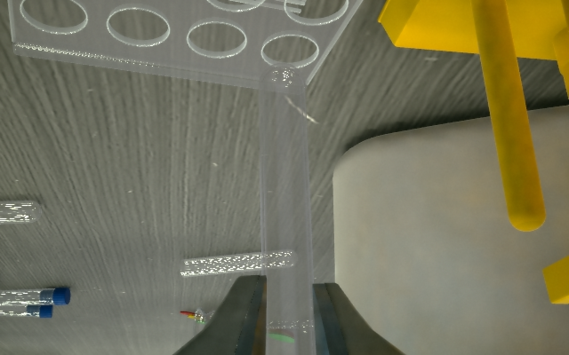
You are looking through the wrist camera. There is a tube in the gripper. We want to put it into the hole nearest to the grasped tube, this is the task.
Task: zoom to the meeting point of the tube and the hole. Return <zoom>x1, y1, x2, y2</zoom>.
<zoom>140, 0, 380, 240</zoom>
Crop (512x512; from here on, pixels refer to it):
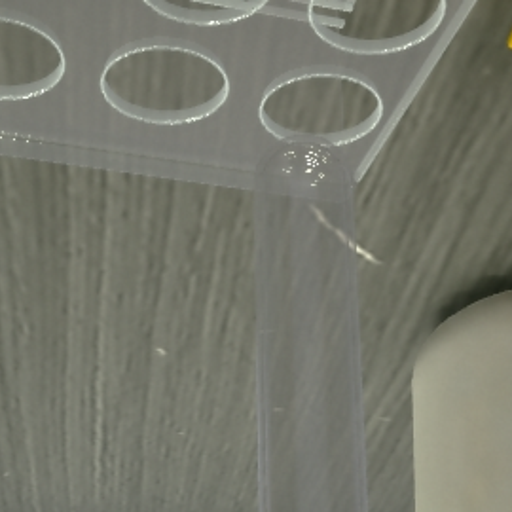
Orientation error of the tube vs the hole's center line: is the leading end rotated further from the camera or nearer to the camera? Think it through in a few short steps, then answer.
If it were straight, the tube would be seen about 56° from end-on
It's seen about 66° from end-on
Its tail end leans 66 - 56 = 10° further from the camera, so its leading end points nearer to the camera
Final answer: nearer
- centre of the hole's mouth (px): (321, 113)
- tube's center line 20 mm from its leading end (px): (307, 302)
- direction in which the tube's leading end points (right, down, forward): [-0.03, -0.97, 0.24]
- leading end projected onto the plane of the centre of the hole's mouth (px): (301, 114)
